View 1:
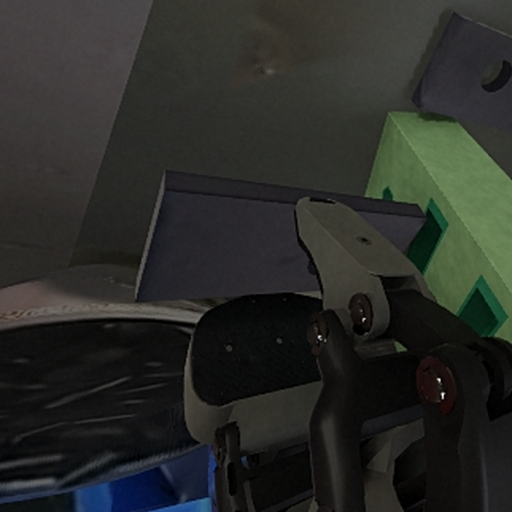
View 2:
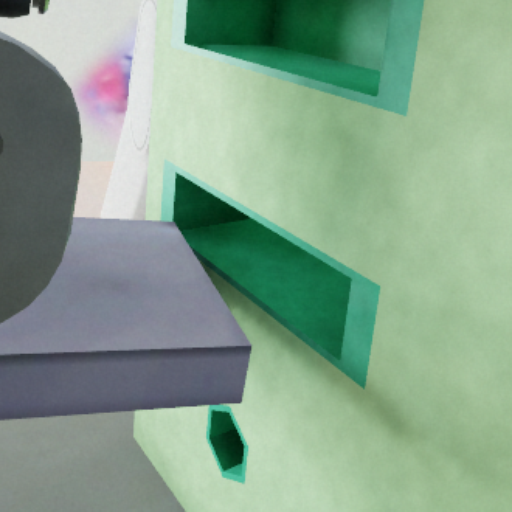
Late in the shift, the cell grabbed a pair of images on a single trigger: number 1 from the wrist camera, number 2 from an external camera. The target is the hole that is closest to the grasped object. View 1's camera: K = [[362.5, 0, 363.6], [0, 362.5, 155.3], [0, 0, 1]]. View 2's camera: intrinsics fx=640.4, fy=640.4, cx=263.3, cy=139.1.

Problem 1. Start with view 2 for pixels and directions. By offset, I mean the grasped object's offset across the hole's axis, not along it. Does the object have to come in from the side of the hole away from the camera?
Yes
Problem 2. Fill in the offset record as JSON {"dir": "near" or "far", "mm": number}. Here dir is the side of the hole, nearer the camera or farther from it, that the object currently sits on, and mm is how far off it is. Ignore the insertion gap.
{"dir": "far", "mm": 4.3}
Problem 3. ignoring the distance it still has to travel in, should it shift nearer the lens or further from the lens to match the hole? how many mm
nearer the lens, 4.3 mm
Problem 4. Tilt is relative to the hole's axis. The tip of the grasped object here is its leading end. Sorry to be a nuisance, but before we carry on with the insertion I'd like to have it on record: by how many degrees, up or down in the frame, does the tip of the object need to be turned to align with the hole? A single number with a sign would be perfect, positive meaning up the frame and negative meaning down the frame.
+12°
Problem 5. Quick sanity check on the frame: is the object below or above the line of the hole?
Below
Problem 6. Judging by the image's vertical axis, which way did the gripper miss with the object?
Down
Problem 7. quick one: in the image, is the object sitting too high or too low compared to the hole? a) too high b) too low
b
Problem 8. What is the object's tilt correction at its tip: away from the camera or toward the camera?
The tip needs 11° away from the camera.
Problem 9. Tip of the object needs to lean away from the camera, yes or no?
Yes
